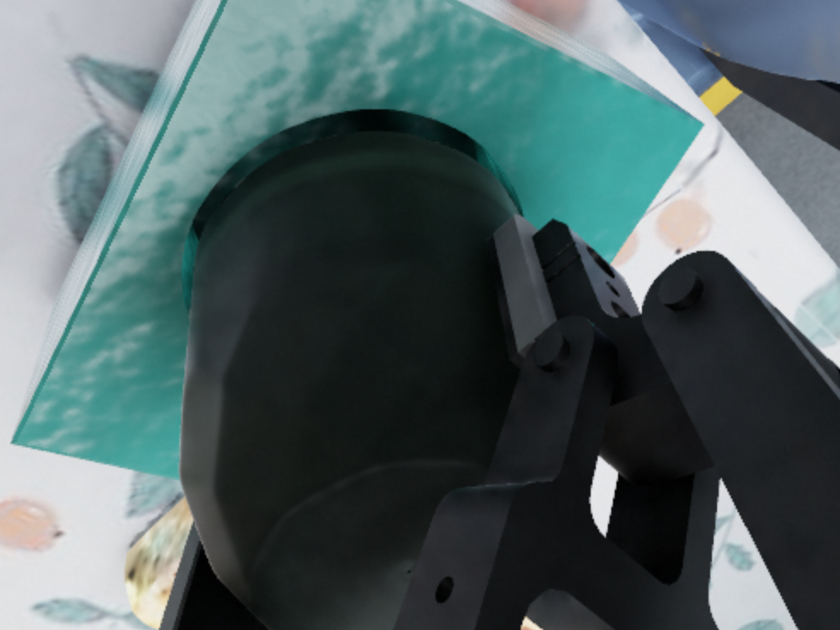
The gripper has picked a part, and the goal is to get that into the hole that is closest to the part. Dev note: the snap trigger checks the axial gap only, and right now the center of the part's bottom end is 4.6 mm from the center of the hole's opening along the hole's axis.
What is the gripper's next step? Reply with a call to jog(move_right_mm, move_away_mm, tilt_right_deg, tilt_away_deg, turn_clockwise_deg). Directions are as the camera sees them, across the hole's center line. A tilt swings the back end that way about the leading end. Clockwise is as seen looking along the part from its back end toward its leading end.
jog(-0.3, 0.3, 5, -2, 0)
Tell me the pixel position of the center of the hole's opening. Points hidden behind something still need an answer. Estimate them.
[361, 269]
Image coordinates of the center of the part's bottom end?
[365, 279]
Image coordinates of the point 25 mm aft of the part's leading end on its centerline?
[377, 360]
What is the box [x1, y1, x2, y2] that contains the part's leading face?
[193, 130, 527, 403]
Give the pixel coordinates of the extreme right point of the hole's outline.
[524, 218]
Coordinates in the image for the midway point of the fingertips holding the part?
[389, 381]
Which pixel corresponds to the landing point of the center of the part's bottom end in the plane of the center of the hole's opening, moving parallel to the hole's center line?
[361, 267]
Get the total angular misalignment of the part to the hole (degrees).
5
